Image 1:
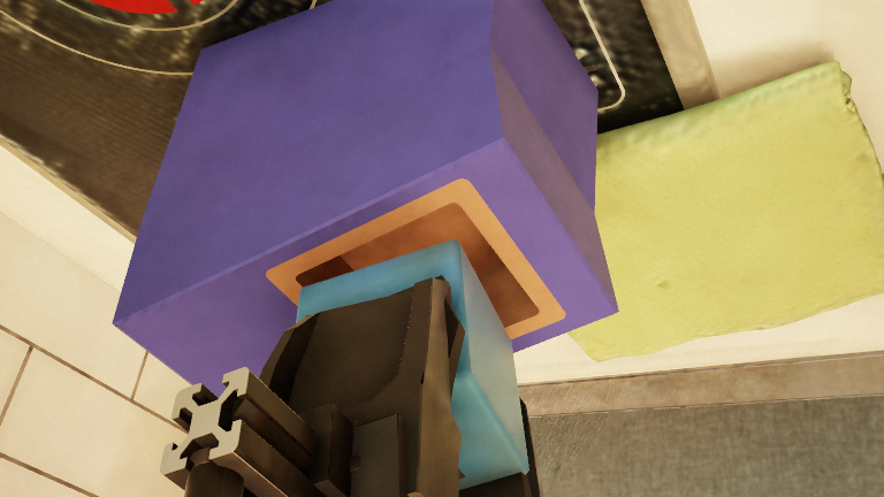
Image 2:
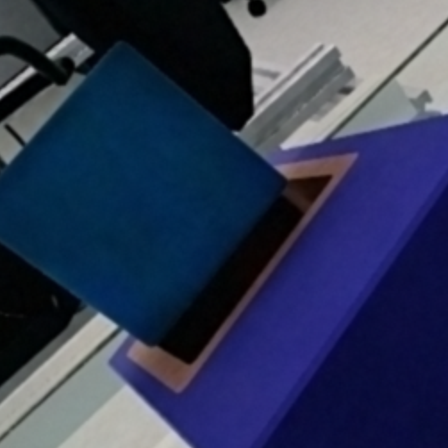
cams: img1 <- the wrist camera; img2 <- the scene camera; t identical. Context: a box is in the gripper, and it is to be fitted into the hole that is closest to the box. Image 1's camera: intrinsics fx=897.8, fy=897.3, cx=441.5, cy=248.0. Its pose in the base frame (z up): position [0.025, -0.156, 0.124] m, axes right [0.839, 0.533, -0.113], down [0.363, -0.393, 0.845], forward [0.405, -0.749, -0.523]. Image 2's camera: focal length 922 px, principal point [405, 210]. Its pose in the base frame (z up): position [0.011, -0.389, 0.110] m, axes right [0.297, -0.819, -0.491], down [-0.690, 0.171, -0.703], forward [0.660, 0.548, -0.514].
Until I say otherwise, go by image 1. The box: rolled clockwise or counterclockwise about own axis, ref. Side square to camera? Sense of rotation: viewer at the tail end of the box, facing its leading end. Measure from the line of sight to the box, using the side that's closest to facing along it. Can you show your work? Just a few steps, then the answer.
Across its leading end, its midline runs from [334, 336] to [486, 291]
Square to the camera, that would run from [326, 316] to [491, 312]
So it's rolled about 22° counterclockwise
So: Counterclockwise
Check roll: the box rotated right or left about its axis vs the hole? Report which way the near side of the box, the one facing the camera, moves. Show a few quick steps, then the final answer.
Across its leading end, its midline runs from [334, 336] to [486, 291]
Matched to the hole, that would run from [340, 343] to [481, 283]
So it's rolled about 8° right
So: Right
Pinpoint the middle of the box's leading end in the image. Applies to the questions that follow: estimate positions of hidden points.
[409, 314]
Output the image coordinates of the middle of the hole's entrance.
[420, 295]
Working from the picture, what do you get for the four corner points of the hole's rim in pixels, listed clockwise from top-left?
[291, 276], [456, 200], [541, 313], [390, 373]
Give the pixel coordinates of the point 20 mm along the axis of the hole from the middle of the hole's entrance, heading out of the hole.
[423, 380]
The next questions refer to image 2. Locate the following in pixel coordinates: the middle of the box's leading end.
[207, 249]
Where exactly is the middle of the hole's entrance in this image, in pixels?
[233, 262]
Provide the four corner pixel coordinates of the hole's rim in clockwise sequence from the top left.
[265, 182], [336, 173], [189, 368], [144, 338]
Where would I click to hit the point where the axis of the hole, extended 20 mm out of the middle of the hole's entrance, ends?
[129, 180]
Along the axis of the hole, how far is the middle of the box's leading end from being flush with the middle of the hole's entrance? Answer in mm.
4.8 mm
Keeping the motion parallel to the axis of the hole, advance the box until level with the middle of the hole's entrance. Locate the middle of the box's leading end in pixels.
[231, 268]
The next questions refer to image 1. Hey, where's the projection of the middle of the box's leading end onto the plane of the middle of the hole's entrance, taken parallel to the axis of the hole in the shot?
[408, 295]
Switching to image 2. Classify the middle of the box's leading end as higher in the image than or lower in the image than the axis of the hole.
Lower
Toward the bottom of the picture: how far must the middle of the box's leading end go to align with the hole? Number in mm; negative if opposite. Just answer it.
-0.9
